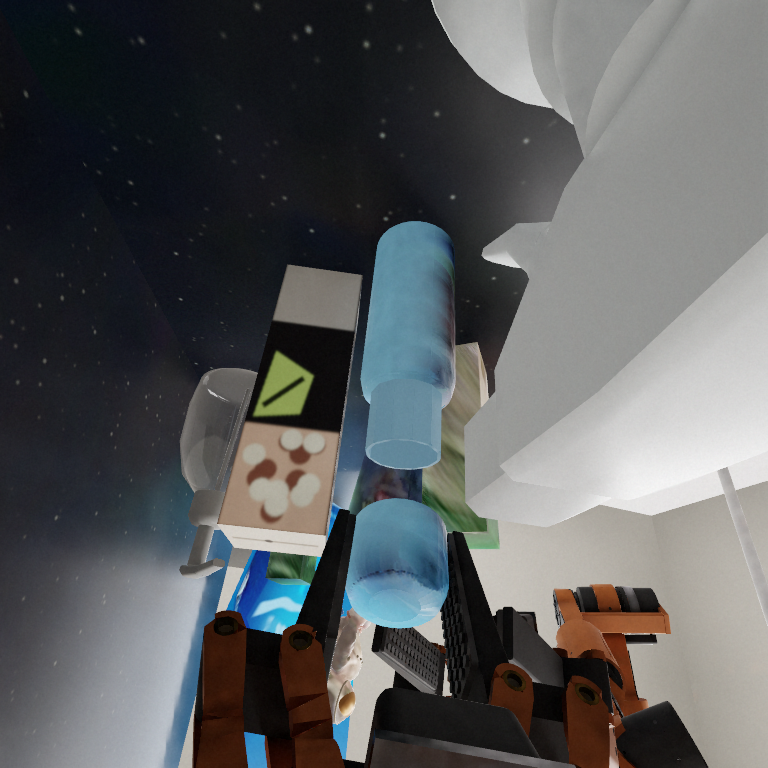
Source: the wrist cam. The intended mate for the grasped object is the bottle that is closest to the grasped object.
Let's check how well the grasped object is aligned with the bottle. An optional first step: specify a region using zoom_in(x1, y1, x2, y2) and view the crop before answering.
zoom_in(230, 350, 490, 610)
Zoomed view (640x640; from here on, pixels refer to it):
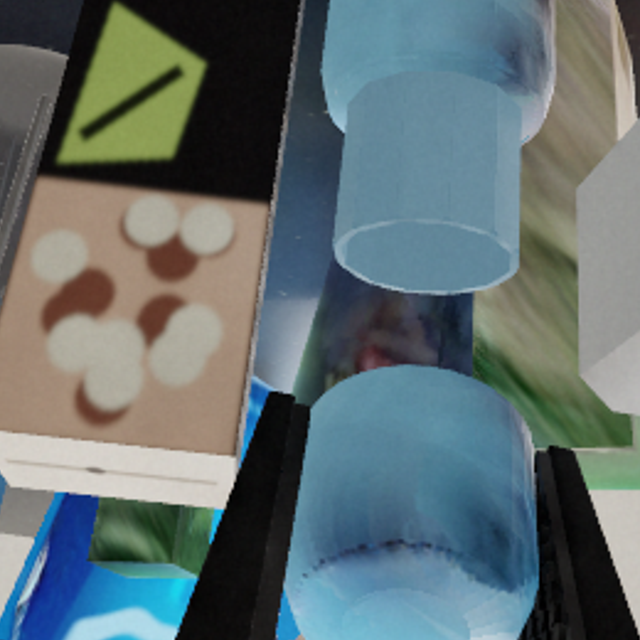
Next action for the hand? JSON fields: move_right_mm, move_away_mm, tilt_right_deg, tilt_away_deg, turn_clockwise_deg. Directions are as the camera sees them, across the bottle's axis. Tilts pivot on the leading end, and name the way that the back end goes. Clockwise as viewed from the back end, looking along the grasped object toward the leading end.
{"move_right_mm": -0.2, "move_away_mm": -8.7, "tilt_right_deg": 0, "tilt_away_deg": 28, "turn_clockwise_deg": 0}
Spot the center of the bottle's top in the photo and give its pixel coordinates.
[426, 259]
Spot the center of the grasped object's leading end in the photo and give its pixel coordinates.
[416, 451]
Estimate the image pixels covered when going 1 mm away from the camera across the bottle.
2.3
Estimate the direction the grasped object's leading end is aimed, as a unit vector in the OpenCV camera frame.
[0.08, -0.50, 0.86]
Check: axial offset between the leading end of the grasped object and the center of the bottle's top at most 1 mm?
No
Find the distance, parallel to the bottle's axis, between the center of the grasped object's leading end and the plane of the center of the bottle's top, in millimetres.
31 mm
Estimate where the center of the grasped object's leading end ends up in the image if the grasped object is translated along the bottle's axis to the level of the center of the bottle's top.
[426, 279]
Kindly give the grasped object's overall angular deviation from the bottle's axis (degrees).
28°
